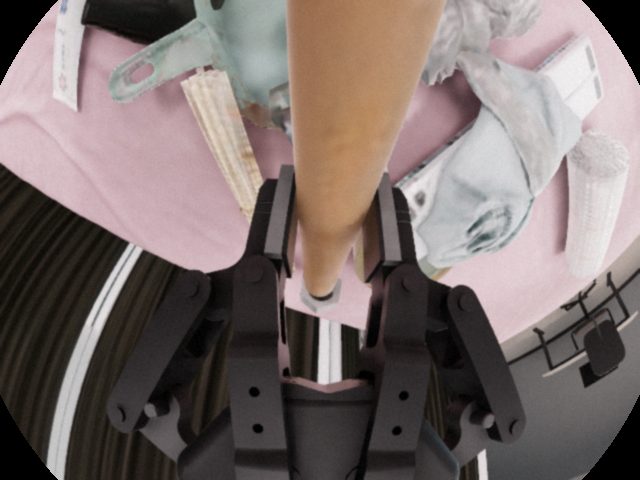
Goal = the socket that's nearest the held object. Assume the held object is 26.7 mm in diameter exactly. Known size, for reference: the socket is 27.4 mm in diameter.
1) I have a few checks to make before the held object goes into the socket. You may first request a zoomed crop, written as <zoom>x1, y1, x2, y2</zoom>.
<zoom>270, 240, 370, 340</zoom>
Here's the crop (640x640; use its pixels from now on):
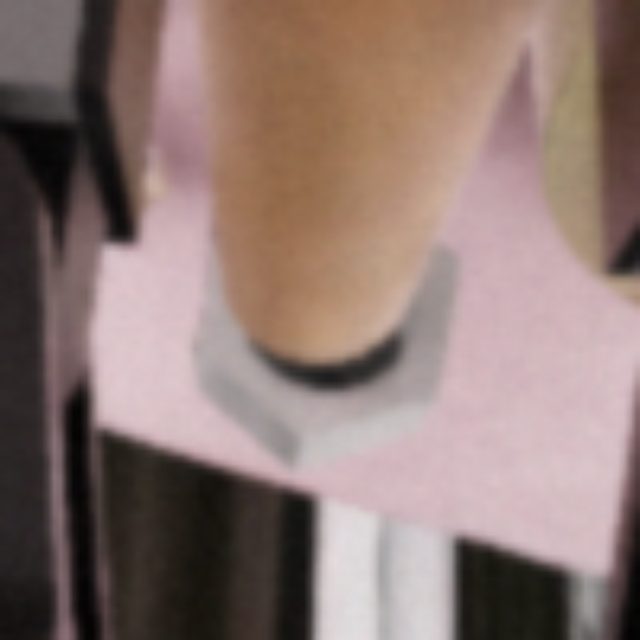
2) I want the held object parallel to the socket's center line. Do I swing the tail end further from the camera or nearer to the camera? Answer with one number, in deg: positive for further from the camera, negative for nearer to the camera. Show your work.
Leading end at [316, 270]
50 mm back along its center line: [334, 166]
If it were straight, that would be at [343, 142]
The difference has a component of 25.1 px nearer to the camera
At about 8.68 px/mm, that's 25.1 / 8.68 = 2.9 mm
Its tail end leans asin(2.9 / 50) = 3° that way, so its leading end points further from the camera
So: 3
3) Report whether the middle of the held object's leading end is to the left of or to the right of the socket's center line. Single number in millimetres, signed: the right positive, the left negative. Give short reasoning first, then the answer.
Leading end at [316, 270], socket at [329, 302]
Gap along the axis ≈ 23.0 mm
Pushed straight in, it lands at [308, 312]
Its miss has a component of 18.6 px to the left
Scale that way ≈ 6.59 px/mm
Offset = 18.6 / 6.59 = 2.8 mm
So: -2.8
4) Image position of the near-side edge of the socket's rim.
[309, 388]
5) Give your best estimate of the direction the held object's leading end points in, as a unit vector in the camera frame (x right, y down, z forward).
[-0.04, 0.39, 0.92]
